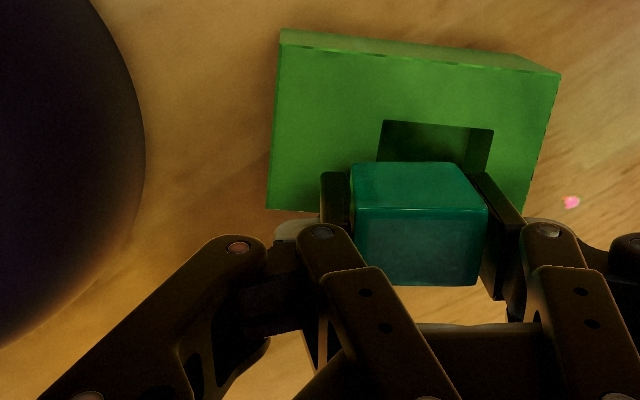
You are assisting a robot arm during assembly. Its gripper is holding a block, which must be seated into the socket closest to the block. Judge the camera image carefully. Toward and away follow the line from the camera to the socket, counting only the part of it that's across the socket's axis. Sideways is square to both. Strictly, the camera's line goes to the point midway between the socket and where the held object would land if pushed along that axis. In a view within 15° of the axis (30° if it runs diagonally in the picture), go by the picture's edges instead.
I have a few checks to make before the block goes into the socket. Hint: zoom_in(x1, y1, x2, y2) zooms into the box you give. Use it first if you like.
zoom_in(250, 10, 610, 370)
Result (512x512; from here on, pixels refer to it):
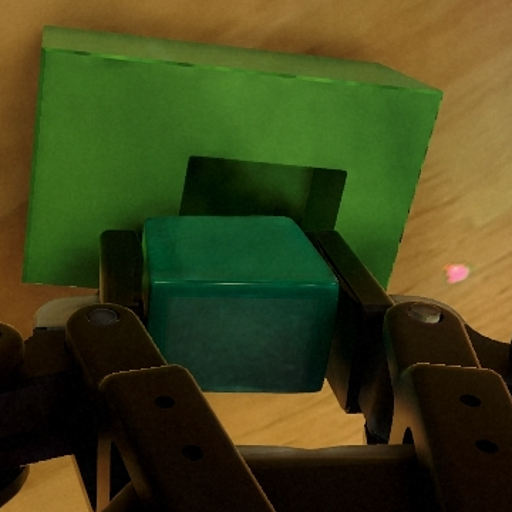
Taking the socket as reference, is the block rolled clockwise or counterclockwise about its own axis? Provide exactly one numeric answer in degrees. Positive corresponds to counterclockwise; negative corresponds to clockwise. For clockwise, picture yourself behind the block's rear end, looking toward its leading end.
6
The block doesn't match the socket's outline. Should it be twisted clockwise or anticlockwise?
clockwise
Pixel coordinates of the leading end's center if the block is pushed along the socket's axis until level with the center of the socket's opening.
x=211, y=262
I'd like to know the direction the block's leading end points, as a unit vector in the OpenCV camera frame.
[0.00, -0.41, 0.91]
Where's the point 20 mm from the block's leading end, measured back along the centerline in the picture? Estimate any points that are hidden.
x=227, y=308
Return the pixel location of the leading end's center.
x=214, y=267
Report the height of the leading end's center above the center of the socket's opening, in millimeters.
2.6
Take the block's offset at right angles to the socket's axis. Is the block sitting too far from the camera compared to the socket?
Yes
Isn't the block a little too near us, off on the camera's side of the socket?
No
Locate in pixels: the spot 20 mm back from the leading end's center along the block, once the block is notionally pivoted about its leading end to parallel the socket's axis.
x=232, y=308
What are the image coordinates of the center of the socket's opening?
x=257, y=221
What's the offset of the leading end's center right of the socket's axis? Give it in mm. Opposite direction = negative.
-13.1
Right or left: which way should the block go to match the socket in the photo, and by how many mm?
Right, 13.1 mm
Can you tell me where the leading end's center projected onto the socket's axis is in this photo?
x=260, y=225
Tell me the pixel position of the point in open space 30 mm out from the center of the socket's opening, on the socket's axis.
x=295, y=278
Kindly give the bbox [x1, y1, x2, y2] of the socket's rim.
[169, 154, 349, 283]
